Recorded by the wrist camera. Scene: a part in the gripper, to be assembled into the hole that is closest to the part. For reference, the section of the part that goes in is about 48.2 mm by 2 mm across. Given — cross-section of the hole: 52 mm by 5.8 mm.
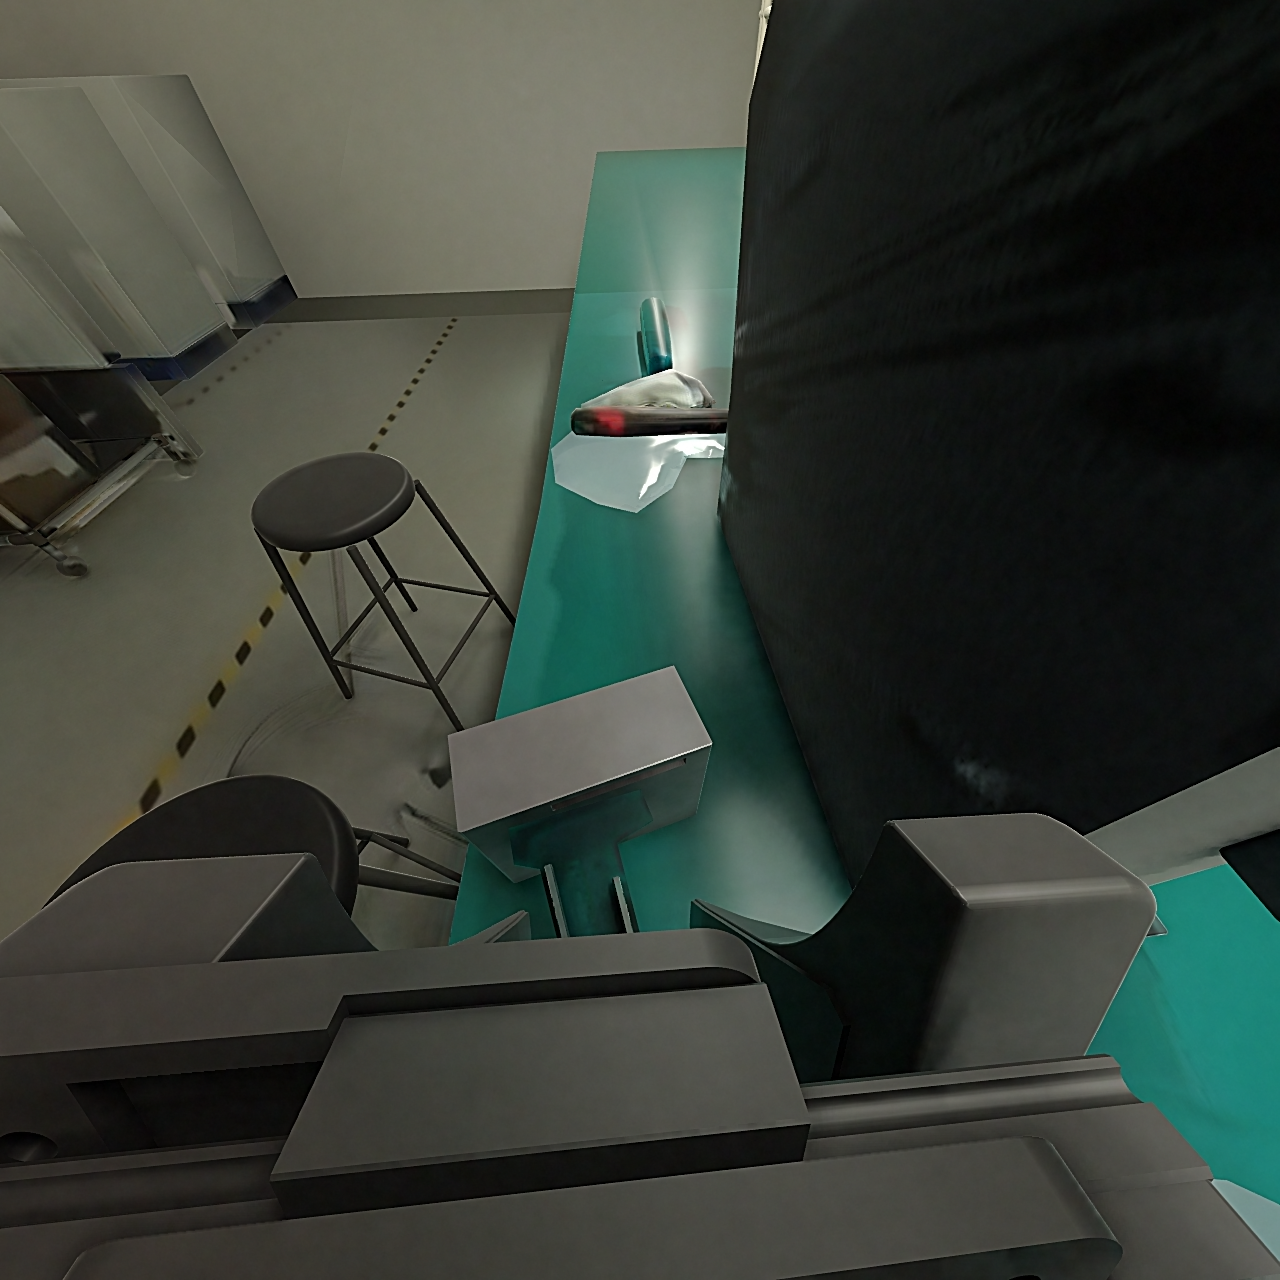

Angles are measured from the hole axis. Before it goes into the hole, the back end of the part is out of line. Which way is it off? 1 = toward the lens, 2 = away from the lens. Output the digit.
2
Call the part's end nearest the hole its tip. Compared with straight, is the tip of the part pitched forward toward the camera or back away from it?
The tip is pitched forward toward the camera.
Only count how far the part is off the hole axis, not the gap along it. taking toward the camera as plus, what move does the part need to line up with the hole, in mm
-2.6 mm
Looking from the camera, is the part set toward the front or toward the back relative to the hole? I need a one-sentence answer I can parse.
It is set toward the front.
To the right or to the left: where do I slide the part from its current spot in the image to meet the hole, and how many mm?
To the right, 17.5 mm
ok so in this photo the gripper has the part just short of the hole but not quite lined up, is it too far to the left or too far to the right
too far to the left
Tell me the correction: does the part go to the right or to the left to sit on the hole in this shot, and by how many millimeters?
To the right, 17.5 millimeters
